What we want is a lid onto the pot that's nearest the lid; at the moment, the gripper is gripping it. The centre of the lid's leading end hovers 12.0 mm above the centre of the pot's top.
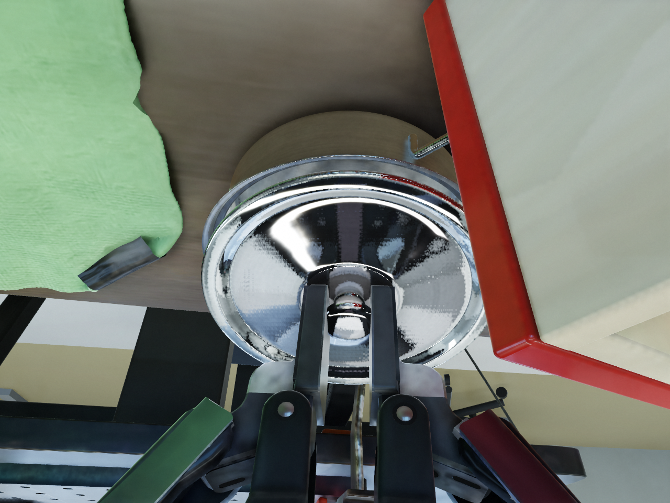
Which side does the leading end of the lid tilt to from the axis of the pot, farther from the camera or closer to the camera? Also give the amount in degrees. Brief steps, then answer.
If it were straight, the lid would be seen about 59° from end-on
It's seen about 46° from end-on
Its back end leans 59 - 46 = 13° closer to the camera, so its leading end points farther from the camera
Answer: Farther, 13 degrees
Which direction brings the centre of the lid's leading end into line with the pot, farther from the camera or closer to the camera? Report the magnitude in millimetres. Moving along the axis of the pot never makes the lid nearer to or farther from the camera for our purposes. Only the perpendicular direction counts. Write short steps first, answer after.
Leading end at [349, 295], pot at [346, 263]
Gap along the axis ≈ 12.0 mm
Pushed straight on, it lands at [349, 266]
Its miss has a component of 2.8 px farther from the camera
Scale that way ≈ 1.62 px/mm
Offset = 2.8 / 1.62 = 1.7 mm
Answer: Closer, 1.7 mm
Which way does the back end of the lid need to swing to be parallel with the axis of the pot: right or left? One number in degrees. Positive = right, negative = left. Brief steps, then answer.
Leading end at [349, 295]
10 mm back along its center line: [348, 318]
If it were straight, that would be at [349, 322]
The difference has a component of 0.6 px left
At about 3.1 px/mm, that's 0.6 / 3.1 = 0.2 mm
Its back end leans asin(0.2 / 10) = 1° that way, so its leading end points right
Answer: 1
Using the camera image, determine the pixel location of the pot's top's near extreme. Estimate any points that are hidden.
[345, 154]
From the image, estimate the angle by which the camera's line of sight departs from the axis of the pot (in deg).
55 degrees
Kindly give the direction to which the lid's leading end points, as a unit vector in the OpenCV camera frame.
[0.04, -0.65, 0.76]
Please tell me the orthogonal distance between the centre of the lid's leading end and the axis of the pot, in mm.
2.0 mm
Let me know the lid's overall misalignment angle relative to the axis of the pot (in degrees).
13 degrees
